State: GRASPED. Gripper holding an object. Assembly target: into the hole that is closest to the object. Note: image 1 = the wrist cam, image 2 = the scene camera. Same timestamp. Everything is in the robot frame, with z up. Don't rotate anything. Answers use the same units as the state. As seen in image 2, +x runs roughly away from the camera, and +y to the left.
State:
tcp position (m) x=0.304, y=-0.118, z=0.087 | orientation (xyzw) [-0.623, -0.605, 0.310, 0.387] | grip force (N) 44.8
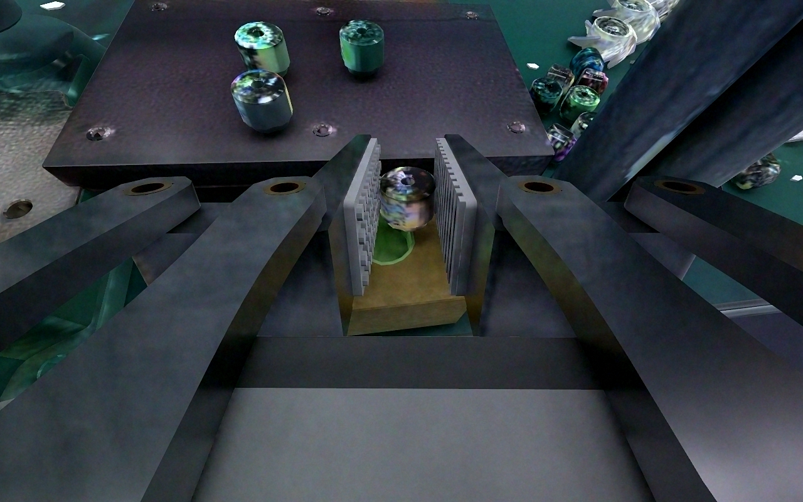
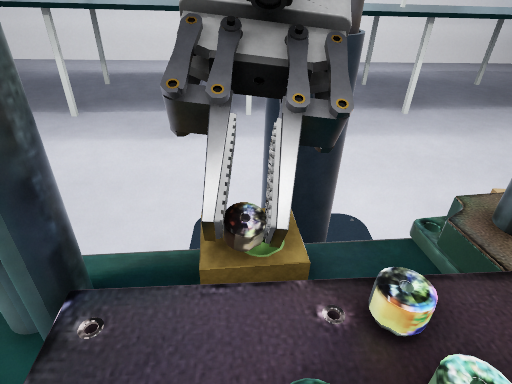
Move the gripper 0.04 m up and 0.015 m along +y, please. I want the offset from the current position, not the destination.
x=0.000, y=0.015, z=0.040
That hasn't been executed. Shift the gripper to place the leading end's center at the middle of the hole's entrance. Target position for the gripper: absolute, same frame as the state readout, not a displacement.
x=0.308, y=-0.127, z=0.083
